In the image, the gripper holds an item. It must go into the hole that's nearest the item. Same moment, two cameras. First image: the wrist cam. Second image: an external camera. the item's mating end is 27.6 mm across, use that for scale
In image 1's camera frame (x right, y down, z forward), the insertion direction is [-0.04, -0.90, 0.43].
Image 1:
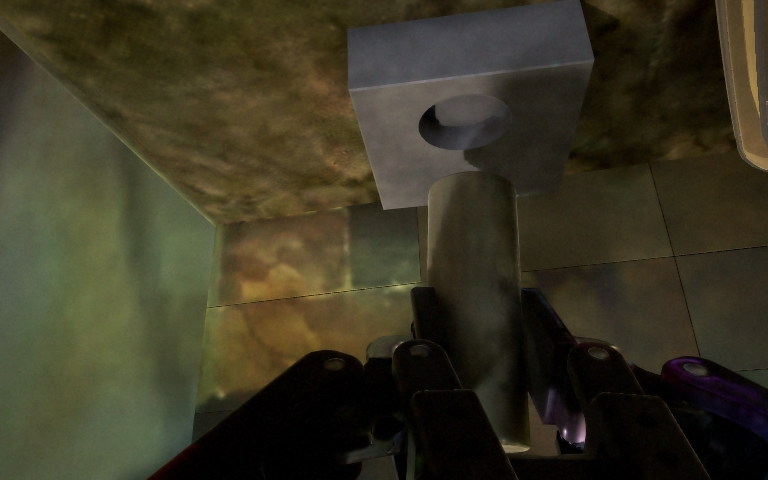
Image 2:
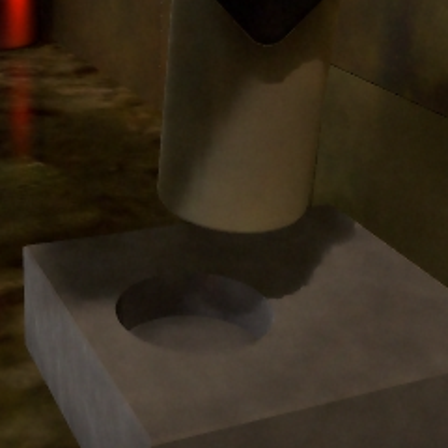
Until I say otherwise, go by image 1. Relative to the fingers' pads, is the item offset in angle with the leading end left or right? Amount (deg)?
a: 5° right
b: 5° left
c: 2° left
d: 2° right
d

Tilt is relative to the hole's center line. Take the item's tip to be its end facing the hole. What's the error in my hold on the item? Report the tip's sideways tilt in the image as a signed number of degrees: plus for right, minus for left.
5°

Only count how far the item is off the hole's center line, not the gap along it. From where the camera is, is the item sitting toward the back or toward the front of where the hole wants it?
back

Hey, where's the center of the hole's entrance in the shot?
[464, 124]

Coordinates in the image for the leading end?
[471, 192]

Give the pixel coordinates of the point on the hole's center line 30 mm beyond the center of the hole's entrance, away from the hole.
[474, 204]

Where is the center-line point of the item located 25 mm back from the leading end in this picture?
[473, 264]

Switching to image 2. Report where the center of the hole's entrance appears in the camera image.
[195, 309]

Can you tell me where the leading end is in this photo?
[232, 197]

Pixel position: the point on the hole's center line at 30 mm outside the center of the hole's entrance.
[204, 161]

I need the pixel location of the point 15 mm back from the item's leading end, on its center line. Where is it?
[241, 121]

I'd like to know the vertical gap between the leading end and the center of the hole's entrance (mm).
22.4

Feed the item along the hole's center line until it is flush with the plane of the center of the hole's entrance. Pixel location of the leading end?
[223, 304]

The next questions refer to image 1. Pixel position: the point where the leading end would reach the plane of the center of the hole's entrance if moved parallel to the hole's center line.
[465, 134]

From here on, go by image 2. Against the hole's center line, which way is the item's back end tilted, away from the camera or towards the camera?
towards

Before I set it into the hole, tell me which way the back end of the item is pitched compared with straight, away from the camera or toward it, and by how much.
Toward the camera by 4°
